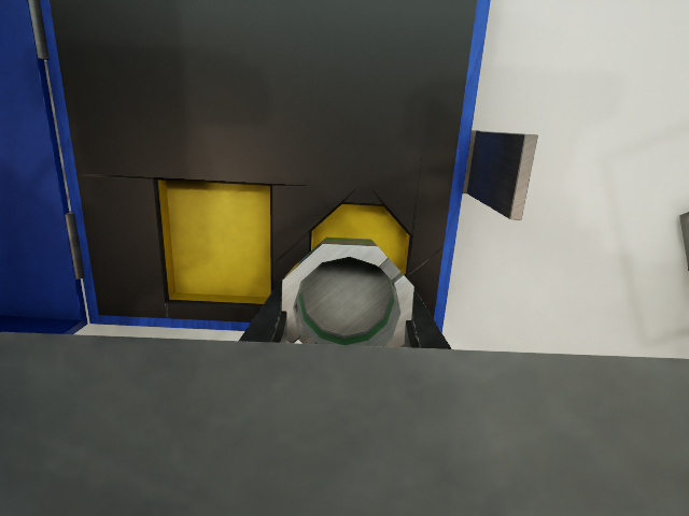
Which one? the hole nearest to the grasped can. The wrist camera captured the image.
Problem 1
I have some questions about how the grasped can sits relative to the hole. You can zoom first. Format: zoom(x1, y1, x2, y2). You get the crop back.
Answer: zoom(230, 190, 470, 430)
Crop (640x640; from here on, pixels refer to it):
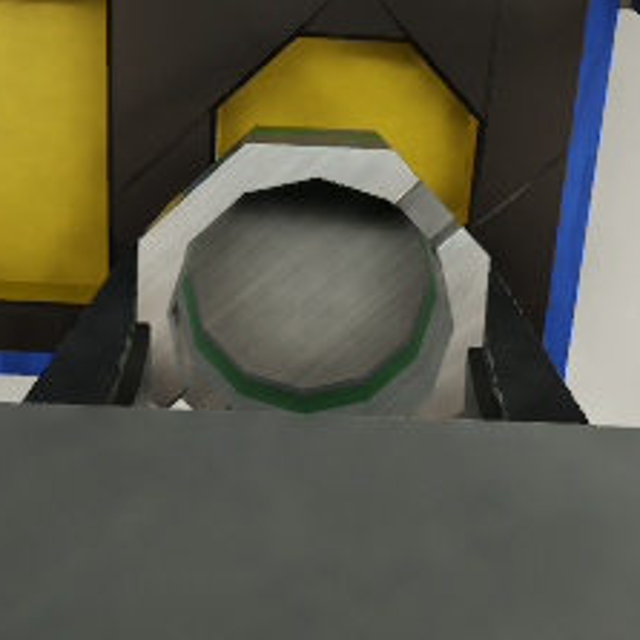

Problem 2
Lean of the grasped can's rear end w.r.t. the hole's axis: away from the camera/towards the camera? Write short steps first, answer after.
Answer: Leading end at (308, 269)
30 mm back along its center line: (310, 320)
If it were straight, that would be at (308, 368)
The difference has a component of 46.2 px towards the camera
At about 7.56 px/mm, that's 46.2 / 7.56 = 6.1 mm
Its rear end leans asin(6.1 / 30) = 12° that way, so its leading end points away from the camera
Answer: towards

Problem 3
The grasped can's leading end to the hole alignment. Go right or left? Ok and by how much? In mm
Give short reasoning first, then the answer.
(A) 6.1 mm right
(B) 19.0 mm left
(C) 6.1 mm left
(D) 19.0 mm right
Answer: Leading end at (308, 269), hole at (343, 169)
Gap along the axis ≈ 27.0 mm
Pushed straight in, it lands at (308, 206)
Its miss has a component of 36.3 px left
Scale that way ≈ 5.93 px/mm
Offset = 36.3 / 5.93 = 6.1 mm
Answer: A

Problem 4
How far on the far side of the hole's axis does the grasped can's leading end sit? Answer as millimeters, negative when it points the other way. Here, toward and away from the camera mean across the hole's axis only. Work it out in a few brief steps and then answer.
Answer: Leading end at (308, 269), hole at (343, 169)
Gap along the axis ≈ 27.0 mm
Pushed straight in, it lands at (308, 206)
Its miss has a component of 34.6 px away from the camera
Scale that way ≈ 5.61 px/mm
Offset = 34.6 / 5.61 = 6.2 mm
Answer: 6.2
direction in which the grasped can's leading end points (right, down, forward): [0.00, -0.12, 0.99]
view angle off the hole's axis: 18°
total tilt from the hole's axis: 12°
